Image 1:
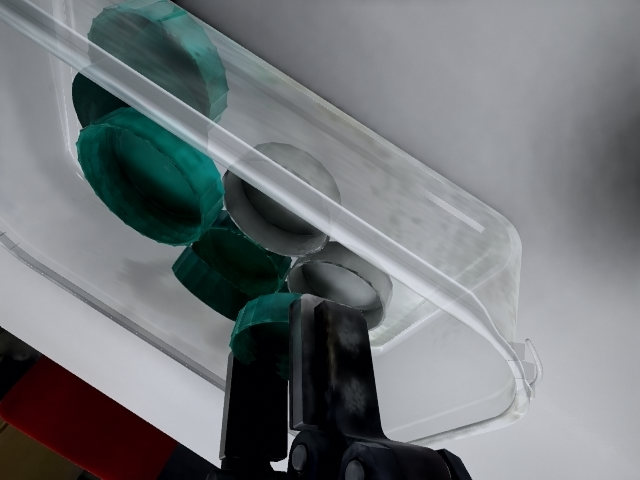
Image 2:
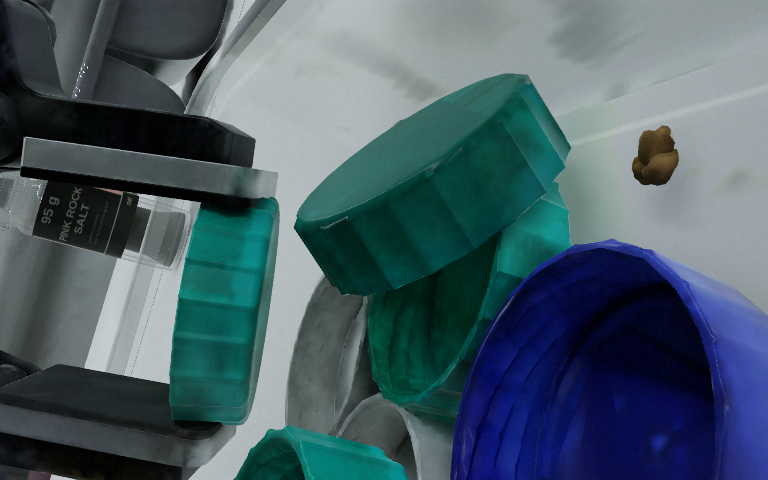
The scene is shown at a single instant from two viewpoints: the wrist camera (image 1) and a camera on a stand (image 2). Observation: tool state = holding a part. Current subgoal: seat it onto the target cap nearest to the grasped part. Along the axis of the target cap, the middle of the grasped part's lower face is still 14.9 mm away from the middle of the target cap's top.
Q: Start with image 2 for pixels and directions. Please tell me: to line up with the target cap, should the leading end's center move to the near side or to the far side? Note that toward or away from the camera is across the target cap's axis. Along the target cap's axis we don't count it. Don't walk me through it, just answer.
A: far side
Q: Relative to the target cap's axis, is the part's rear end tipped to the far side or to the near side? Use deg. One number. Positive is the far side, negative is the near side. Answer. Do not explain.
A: 17
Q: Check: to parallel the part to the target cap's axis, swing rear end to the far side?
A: no
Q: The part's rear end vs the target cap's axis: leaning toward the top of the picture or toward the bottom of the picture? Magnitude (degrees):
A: 6° down
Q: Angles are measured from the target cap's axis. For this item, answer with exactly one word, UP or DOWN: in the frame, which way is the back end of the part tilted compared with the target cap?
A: DOWN
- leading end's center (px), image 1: (293, 323)
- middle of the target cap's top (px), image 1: (334, 299)
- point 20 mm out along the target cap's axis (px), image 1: (313, 343)
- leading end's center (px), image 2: (265, 310)
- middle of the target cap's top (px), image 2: (321, 352)
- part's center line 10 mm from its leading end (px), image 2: (207, 302)
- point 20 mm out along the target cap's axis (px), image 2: (220, 328)
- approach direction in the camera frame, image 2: [0.90, 0.27, 0.35]
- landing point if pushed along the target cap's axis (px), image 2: (342, 329)
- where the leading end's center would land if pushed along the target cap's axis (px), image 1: (310, 293)
